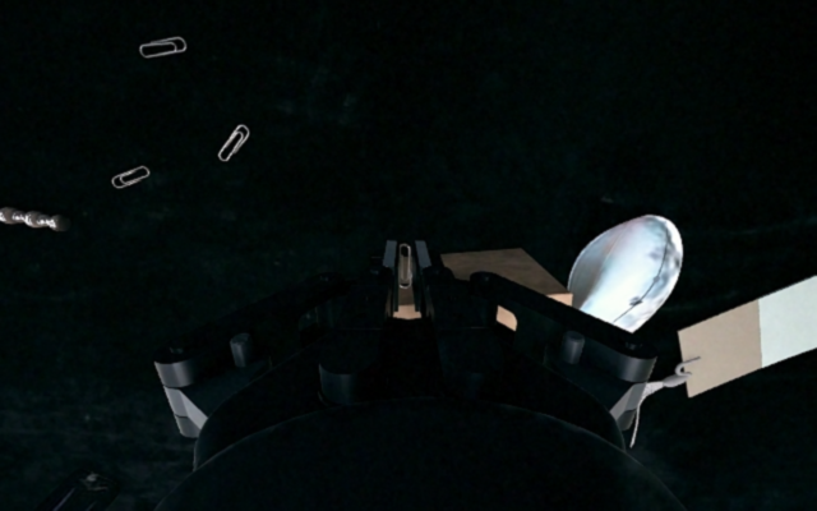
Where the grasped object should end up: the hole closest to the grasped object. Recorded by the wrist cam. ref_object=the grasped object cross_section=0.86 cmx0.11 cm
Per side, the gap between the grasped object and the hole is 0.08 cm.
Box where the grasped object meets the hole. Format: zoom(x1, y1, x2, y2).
zoom(350, 220, 480, 350)
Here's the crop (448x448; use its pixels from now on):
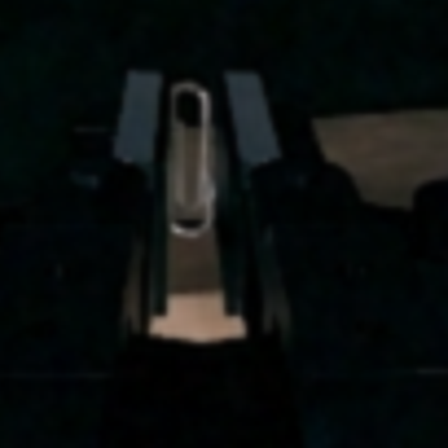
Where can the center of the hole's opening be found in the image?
x=190, y=223
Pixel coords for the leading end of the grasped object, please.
x=186, y=235
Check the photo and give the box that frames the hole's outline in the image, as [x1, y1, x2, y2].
[161, 218, 220, 229]
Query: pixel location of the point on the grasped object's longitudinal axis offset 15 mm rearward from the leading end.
x=190, y=160
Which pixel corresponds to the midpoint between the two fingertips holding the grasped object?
x=193, y=149
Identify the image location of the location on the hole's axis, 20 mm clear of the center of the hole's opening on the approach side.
x=180, y=116
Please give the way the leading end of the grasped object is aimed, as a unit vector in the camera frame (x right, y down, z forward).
[-0.04, 0.85, 0.52]
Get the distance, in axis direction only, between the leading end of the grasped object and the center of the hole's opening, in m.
0.0014 m
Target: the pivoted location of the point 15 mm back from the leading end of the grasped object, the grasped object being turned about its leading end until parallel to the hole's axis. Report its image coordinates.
x=179, y=152
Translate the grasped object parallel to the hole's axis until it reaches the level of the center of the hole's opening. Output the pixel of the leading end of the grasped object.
x=187, y=242
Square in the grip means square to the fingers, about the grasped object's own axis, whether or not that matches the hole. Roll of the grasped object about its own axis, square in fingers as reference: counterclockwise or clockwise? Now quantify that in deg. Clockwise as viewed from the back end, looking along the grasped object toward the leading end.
Hard to tell from this view: somewhere between 22 degrees clockwise and 19 degrees counterclockwise. I'd look again from closer, or from another side.
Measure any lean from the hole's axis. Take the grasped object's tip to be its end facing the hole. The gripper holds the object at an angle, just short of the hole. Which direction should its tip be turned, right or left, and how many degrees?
Right, 6 degrees
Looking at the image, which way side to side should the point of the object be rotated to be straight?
Right
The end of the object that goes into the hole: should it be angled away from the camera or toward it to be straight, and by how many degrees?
Toward the camera, 12°
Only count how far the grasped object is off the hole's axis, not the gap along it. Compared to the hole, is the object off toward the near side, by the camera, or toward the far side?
Toward the near side, 7.3 mm.
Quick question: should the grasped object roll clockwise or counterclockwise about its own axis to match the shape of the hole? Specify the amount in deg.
Unclear from this view: somewhere between 12 degrees clockwise and 29 degrees counterclockwise. A closer look or another angle would help.
